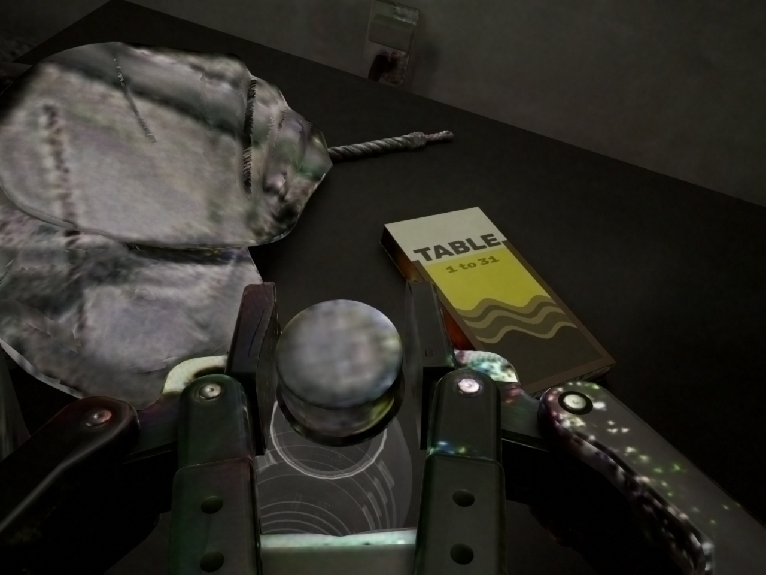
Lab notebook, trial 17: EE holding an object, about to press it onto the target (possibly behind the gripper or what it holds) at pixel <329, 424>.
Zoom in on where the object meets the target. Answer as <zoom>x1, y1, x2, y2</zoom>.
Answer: <zoom>170, 265, 480, 575</zoom>
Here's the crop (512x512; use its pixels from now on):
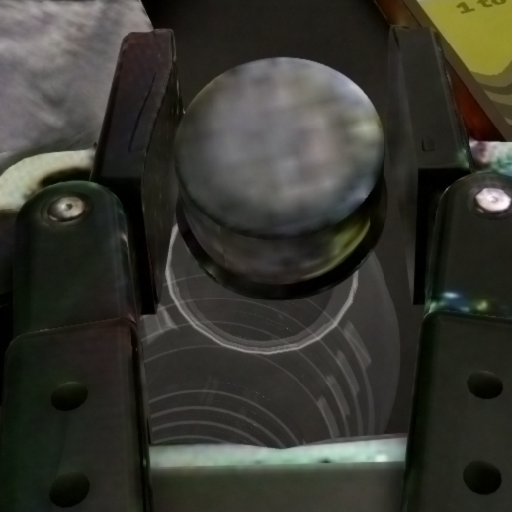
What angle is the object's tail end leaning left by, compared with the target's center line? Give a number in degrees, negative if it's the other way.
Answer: 8
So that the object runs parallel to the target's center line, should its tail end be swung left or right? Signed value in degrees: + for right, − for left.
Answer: 8
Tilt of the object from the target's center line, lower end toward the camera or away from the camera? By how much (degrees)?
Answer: 11° away
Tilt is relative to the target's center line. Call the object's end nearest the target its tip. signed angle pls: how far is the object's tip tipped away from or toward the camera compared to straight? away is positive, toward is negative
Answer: +11°
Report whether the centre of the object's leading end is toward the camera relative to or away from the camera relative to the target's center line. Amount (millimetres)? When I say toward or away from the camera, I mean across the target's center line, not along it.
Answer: 3.5 mm toward
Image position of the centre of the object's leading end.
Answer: [282, 202]
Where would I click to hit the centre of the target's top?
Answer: [263, 264]
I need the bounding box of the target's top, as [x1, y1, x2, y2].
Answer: [154, 177, 368, 364]
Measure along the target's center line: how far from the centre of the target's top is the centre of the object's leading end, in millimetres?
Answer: 22.6 mm
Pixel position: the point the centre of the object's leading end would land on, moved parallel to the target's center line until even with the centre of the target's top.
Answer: [262, 282]
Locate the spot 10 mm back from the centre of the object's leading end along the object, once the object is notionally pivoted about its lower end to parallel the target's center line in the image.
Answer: [292, 161]
